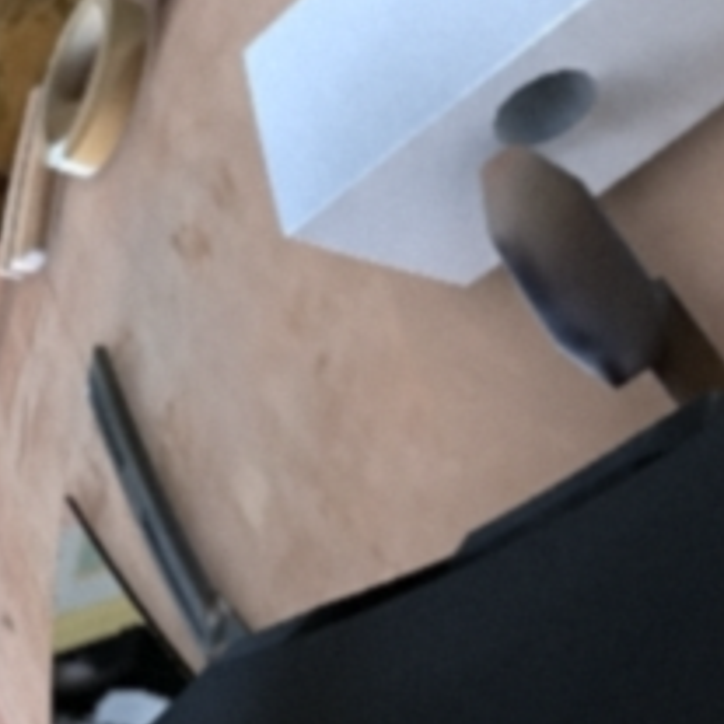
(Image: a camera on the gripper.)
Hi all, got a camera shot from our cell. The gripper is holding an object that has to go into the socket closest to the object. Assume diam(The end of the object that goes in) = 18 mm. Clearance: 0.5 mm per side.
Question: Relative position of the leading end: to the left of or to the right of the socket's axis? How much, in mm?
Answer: 10.4 mm left
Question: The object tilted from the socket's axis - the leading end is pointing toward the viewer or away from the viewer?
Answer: Toward
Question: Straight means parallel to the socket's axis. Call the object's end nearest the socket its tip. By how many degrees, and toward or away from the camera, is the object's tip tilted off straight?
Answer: 11 degrees, toward the camera.
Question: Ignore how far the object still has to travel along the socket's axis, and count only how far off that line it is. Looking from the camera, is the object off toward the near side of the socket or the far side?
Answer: Far side
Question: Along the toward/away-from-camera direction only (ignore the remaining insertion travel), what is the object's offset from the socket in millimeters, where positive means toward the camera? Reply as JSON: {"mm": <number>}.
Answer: {"mm": -2.5}
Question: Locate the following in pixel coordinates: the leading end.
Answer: (502, 161)
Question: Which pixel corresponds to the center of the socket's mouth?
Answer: (546, 109)
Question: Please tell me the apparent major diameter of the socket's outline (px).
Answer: 115
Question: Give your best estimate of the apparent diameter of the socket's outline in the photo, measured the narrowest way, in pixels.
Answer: 61
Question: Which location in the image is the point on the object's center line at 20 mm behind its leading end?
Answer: (569, 259)
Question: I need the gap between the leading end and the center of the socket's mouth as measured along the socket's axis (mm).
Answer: 3.4
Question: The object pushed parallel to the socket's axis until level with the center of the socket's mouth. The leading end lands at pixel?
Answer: (494, 145)
